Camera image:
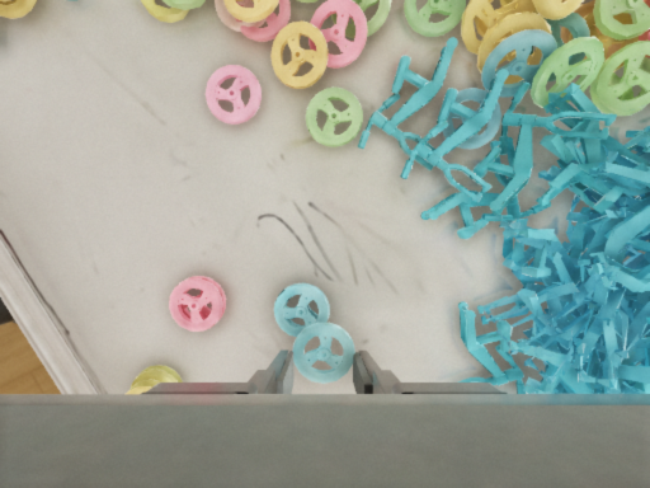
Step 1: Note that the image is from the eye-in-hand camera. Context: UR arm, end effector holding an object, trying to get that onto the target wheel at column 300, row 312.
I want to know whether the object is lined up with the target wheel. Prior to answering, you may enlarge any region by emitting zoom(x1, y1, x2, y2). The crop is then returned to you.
zoom(240, 260, 420, 440)
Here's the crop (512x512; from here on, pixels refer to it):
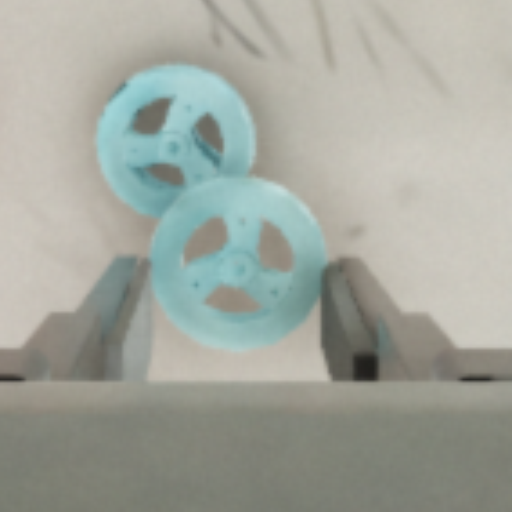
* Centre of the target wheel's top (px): (172, 147)
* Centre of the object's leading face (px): (237, 257)
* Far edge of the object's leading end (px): (215, 336)
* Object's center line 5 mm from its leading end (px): (237, 270)
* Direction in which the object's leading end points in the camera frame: [-0.01, -0.09, 1.00]
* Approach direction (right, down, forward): [0.06, -0.09, 0.99]
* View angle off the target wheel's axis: 20 deg
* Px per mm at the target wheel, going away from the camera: 5.1
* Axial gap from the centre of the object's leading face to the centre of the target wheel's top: 14.4 mm
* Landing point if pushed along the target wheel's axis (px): (242, 223)
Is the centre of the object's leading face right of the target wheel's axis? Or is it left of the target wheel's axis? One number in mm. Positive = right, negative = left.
16.9
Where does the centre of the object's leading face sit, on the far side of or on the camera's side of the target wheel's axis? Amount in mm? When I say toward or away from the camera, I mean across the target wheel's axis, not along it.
10.5 mm to the far side
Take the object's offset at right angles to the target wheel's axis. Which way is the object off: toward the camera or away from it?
Away from the camera, 10.5 mm.
